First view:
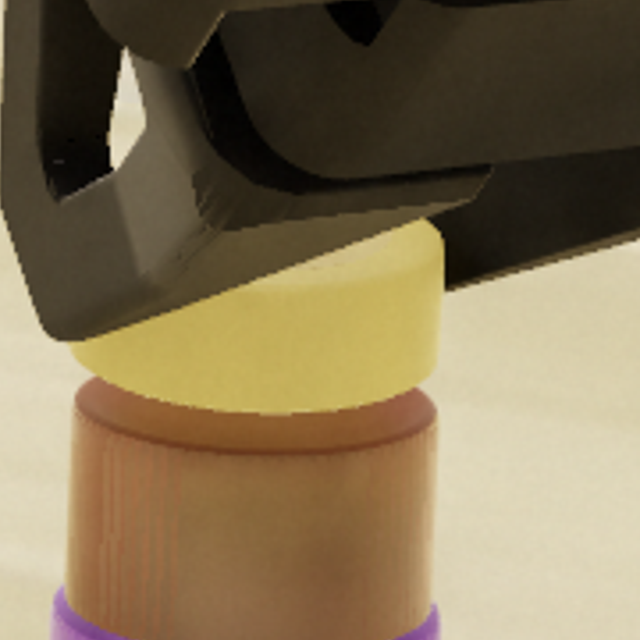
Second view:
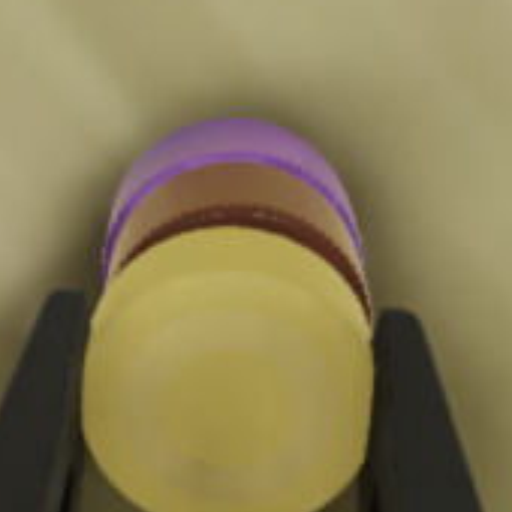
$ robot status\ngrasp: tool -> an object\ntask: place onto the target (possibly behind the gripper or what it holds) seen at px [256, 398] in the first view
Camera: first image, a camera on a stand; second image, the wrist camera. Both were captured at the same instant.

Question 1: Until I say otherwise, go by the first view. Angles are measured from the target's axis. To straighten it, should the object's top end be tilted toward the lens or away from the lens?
Away from the lens, 4 degrees.

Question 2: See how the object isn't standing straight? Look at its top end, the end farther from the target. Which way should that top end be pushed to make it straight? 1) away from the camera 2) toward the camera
1

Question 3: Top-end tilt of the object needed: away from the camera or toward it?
The top end needs tilting 4° away from the camera.

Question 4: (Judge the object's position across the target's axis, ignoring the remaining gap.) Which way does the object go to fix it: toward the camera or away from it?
Away from the camera, 0.9 mm.
